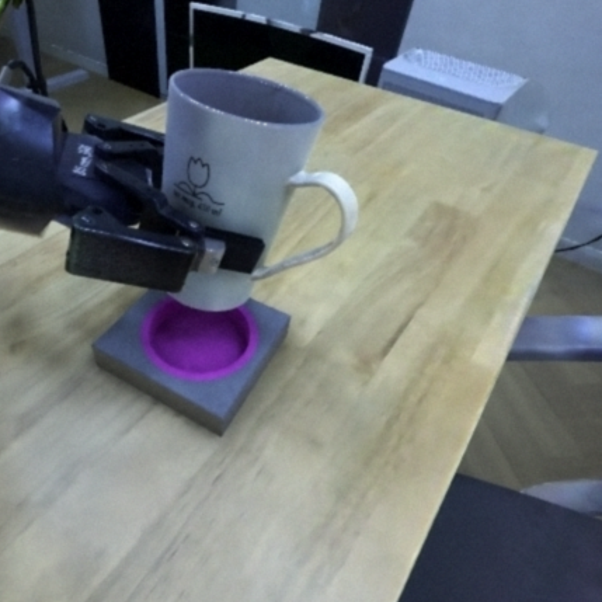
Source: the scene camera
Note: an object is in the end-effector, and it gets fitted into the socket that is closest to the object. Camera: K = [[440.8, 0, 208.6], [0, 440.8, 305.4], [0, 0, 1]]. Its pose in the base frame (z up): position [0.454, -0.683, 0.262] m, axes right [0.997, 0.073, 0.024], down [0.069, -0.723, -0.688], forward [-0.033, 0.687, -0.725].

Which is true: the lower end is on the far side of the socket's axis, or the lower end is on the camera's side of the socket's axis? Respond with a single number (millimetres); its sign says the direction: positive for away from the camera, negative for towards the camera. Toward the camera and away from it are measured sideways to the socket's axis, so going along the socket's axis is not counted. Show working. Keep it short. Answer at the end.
Lower end at [205, 280], socket at [199, 330]
Gap along the axis ≈ 22.3 mm
Pushed straight in, it lands at [204, 302]
Its miss has a component of 28.9 px away from the camera
Scale that way ≈ 1.02 px/mm
Offset = 28.9 / 1.02 = 28.3 mm
Final answer: +28.3

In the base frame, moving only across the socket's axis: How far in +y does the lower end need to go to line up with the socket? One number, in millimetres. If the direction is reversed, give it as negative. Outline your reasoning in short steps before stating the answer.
Move right ≈ -3.3 mm, along [1.00, 0.07, 0.00]
Move away from the camera ≈ -28.4 mm, along [-0.07, 1.00, 0.00]
y: -3.3 × 0.07 + -28.4 × 1.0 = -28.6 mm
Final answer: -28.6

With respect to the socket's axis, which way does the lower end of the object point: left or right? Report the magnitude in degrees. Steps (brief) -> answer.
Lower end at [205, 280]
50 mm back along its center line: [219, 219]
If it were straight, that would be at [206, 222]
The difference has a component of 12.9 px right
At about 1.57 px/mm, that's 12.9 / 1.57 = 8.2 mm
Its upper end leans asin(8.2 / 50) = 9° that way, so its lower end points left
Final answer: Left, 9°

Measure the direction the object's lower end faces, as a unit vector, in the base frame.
[-0.16, -0.10, -0.98]

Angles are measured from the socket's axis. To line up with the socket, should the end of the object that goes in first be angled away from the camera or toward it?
away

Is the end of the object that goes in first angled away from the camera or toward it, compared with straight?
toward
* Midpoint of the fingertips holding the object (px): [256, 221]
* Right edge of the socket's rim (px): [250, 331]
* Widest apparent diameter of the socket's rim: 101 px
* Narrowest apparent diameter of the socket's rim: 78 px
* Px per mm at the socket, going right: 1.4
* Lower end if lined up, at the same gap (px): [199, 309]
